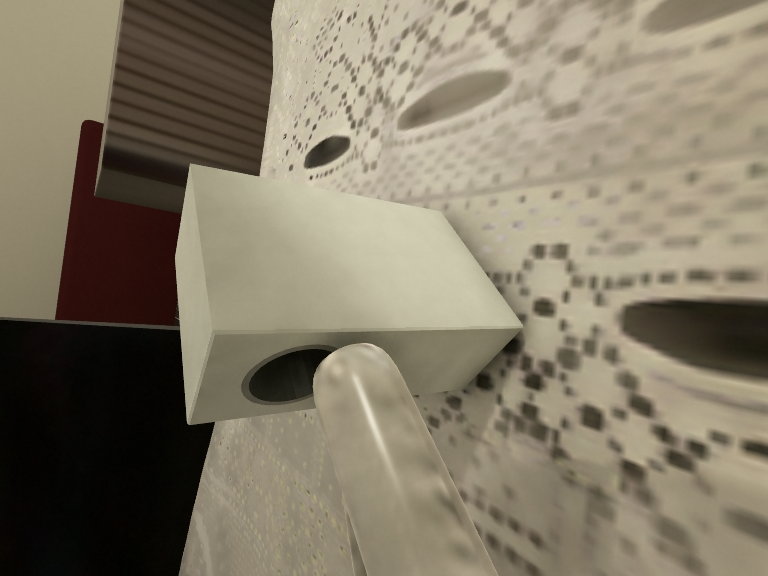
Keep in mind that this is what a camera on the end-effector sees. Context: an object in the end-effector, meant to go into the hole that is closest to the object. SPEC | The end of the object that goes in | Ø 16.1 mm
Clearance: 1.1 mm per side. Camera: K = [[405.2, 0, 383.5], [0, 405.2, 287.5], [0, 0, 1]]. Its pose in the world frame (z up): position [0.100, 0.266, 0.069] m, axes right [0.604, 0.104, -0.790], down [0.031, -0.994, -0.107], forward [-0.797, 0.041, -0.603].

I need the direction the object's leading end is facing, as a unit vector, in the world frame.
[-0.71, 0.71, 0.03]

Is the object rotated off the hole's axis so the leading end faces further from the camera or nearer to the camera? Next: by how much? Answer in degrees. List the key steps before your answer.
If it were straight, the object would be seen about 61° from end-on
It's seen about 62° from end-on
Its rear end leans 62 - 61 = 1° further from the camera, so its leading end points nearer to the camera
Final answer: Nearer, 1 degree

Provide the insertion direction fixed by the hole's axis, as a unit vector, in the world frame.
[-0.71, 0.70, 0.00]

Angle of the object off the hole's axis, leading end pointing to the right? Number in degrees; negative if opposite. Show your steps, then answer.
Leading end at (346, 359)
30 mm back along its center line: (415, 533)
If it were straight, that would be at (410, 534)
The difference has a component of 4.8 px to the right
At about 7.09 px/mm, that's 4.8 / 7.09 = 0.7 mm
Its rear end leans asin(0.7 / 30) = 1° that way, so its leading end points to the left
Final answer: -1

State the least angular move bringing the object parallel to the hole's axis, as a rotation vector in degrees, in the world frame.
[-1, -1, 0]

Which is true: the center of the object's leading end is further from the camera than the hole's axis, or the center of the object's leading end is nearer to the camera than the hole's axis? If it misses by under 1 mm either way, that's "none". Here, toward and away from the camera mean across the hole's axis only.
Nearer

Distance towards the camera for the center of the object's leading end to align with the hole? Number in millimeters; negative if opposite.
-6.0
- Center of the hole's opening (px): (296, 376)
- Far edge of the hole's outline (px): (305, 396)
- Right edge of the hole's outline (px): (341, 361)
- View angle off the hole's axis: 61 degrees
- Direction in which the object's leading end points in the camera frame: [-0.38, -0.73, 0.57]

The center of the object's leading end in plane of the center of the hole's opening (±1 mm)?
No
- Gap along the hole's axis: 3.4 mm
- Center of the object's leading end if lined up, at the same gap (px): (300, 392)
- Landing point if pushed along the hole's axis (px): (341, 344)
